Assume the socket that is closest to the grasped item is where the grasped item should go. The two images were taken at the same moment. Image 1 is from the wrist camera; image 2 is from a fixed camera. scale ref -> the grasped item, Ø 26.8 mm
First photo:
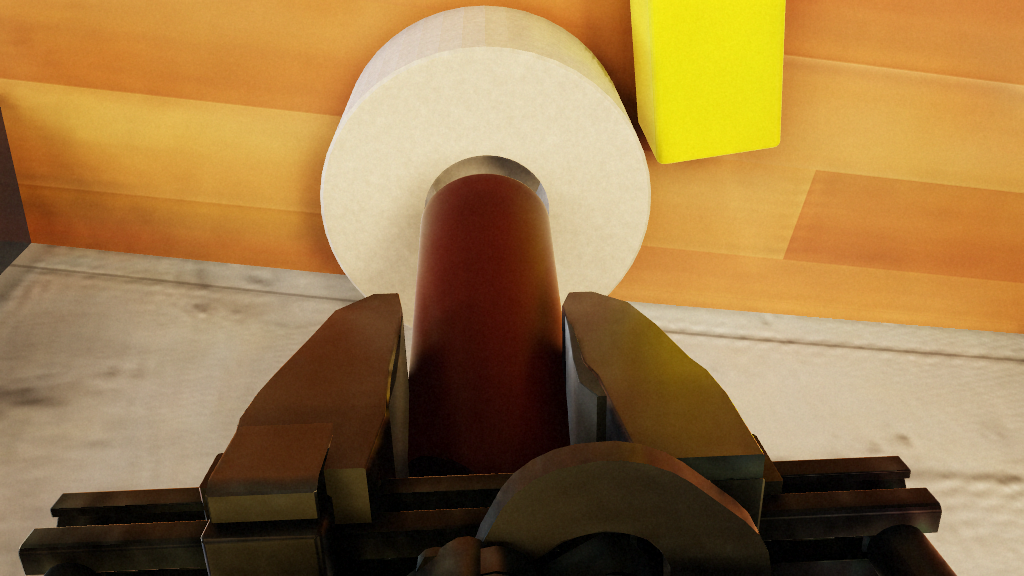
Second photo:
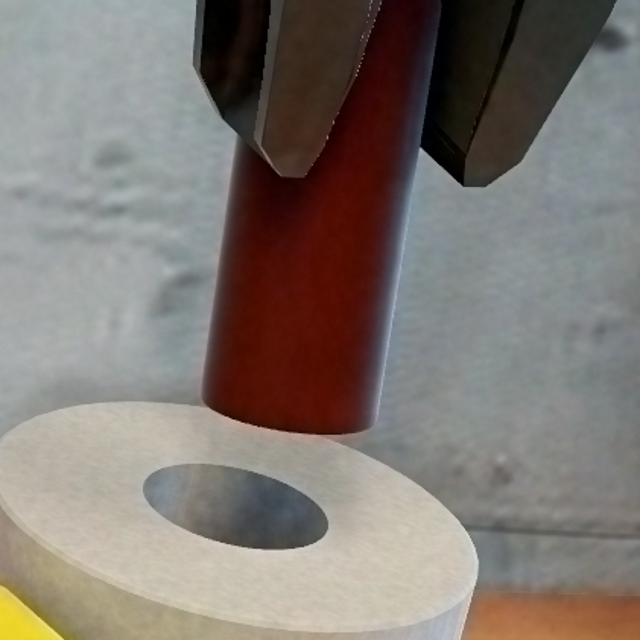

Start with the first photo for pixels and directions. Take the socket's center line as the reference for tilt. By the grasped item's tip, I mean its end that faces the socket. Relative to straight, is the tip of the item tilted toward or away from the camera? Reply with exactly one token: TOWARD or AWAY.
TOWARD
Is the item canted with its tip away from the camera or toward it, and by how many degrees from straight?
Tip toward the camera, 8°
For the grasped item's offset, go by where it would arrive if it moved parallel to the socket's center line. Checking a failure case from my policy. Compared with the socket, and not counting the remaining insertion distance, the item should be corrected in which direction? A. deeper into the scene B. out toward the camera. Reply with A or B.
A
